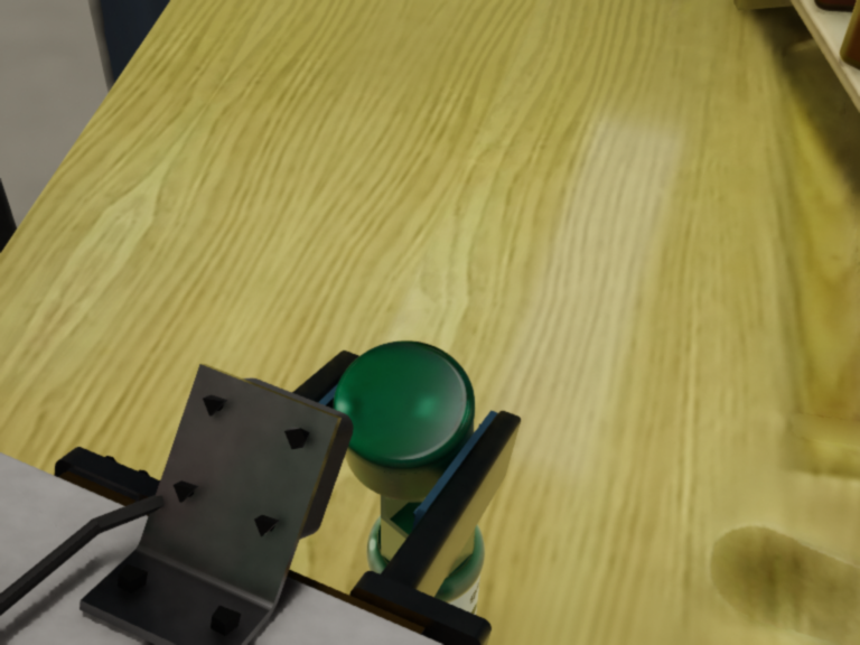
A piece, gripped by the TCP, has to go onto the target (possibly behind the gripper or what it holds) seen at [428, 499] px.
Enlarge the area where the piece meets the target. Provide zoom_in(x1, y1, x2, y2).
zoom_in(270, 300, 560, 590)
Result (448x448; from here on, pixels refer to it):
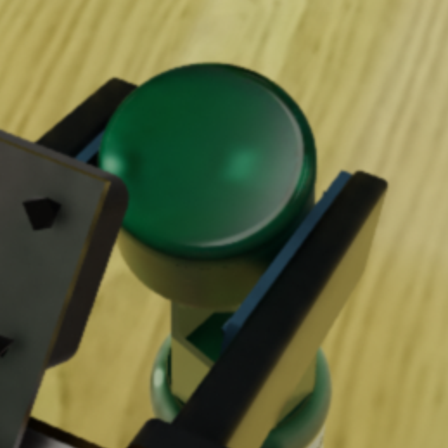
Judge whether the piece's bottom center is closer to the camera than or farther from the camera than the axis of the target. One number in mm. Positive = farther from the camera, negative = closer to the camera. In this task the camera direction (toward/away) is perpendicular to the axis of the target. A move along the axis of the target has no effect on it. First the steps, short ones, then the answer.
Bottom at (214, 214), target at (245, 308)
Gap along the axis ≈ 32.9 mm
Pushed straight on, it lands at (212, 320)
Its miss has a component of 12.5 px closer to the camera
Scale that way ≈ 4.64 px/mm
Offset = 12.5 / 4.64 = 2.7 mm
=> -2.7
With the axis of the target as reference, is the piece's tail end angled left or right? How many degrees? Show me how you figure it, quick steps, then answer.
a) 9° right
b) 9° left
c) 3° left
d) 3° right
Bottom at (214, 214)
20 mm back along its center line: (207, 163)
If it were straight, that would be at (215, 142)
The difference has a component of 7.2 px left
At about 6.2 px/mm, that's 7.2 / 6.2 = 1.2 mm
Its tail end leans asin(1.2 / 20) = 3° that way, so its bottom points right
=> c
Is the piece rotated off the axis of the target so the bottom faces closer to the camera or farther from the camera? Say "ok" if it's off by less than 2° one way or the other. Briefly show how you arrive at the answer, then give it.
If it were straight, the piece would be seen about 36° from end-on
It's seen about 25° from end-on
Its tail end leans 36 - 25 = 11° closer to the camera, so its bottom points farther from the camera
=> farther
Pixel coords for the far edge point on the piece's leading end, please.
(216, 124)
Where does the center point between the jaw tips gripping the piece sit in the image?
(235, 176)
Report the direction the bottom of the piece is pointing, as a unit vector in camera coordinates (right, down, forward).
[0.04, 0.50, 0.87]
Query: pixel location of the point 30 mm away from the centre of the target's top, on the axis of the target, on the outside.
(248, 212)
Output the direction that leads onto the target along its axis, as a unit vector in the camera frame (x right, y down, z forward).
[-0.02, 0.66, 0.75]
